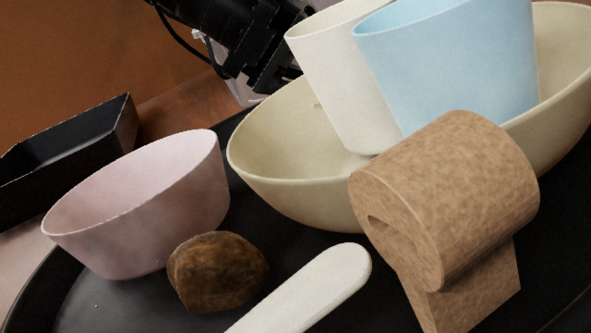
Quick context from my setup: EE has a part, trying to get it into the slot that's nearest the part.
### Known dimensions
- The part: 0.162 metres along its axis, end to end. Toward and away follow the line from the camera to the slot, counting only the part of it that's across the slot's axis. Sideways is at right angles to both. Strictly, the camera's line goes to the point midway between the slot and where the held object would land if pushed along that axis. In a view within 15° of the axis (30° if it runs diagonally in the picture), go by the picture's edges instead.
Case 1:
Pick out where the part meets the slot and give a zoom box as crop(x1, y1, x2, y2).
crop(220, 113, 440, 333)
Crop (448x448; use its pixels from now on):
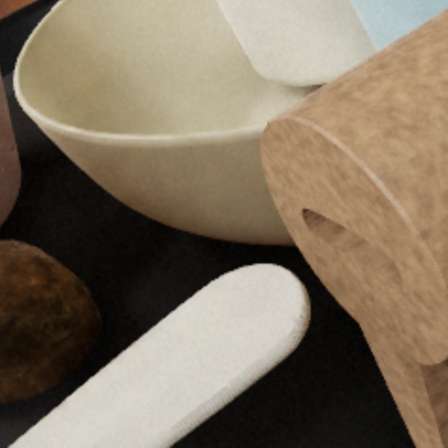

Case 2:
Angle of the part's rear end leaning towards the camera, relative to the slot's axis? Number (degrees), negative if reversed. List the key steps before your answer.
If it were straight, the part would be seen about 73° from end-on
It's seen about 76° from end-on
Its rear end leans 76 - 73 = 3° away from the camera, so its leading end points towards the camera
=> -3

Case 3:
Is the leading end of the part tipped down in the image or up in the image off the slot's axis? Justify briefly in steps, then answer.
Leading end at [293, 275]
30 mm back along its center line: [140, 403]
If it were straight, that would be at [130, 387]
The difference has a component of 18.7 px down in the image
At about 7.07 px/mm, that's 18.7 / 7.07 = 2.6 mm
Its rear end leans asin(2.6 / 30) = 5° that way, so its leading end points up in the image
=> Up

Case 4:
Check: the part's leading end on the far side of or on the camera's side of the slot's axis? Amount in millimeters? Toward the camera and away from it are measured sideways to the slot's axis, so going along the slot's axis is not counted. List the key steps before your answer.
Leading end at [293, 275], slot at [347, 242]
Gap along the axis ≈ 6.5 mm
Pushed straight in, it lands at [327, 252]
Its miss has a component of 22.8 px away from the camera
Scale that way ≈ 2.3 px/mm
Offset = 22.8 / 2.3 = 9.9 mm
=> 9.9 mm to the far side
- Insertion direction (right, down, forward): [0.83, -0.50, 0.27]
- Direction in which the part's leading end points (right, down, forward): [0.78, -0.58, 0.24]
